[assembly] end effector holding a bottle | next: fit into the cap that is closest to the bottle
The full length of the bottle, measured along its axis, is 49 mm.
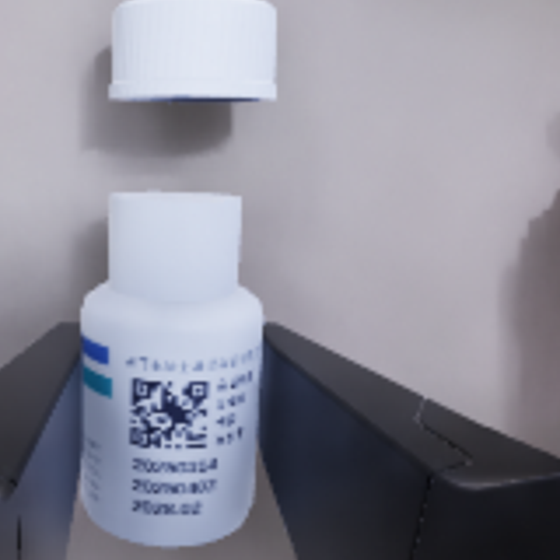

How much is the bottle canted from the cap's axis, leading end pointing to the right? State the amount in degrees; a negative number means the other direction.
1

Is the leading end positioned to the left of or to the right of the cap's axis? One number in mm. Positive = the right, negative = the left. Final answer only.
-2.2

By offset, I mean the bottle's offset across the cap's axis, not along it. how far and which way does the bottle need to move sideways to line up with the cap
2.2 mm right

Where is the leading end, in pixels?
(175, 196)

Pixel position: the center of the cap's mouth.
(192, 99)

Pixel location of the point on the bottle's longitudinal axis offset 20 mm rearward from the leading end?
(171, 329)

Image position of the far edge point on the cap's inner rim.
(191, 101)

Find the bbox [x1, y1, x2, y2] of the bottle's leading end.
[110, 192, 241, 201]

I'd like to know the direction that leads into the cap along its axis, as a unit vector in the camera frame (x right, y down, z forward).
[0.01, -0.98, -0.21]

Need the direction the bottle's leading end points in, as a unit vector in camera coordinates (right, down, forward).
[0.02, -0.98, -0.18]

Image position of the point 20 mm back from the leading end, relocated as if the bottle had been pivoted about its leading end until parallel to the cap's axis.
(173, 328)

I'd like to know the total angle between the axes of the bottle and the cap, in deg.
2

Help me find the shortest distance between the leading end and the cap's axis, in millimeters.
7.4
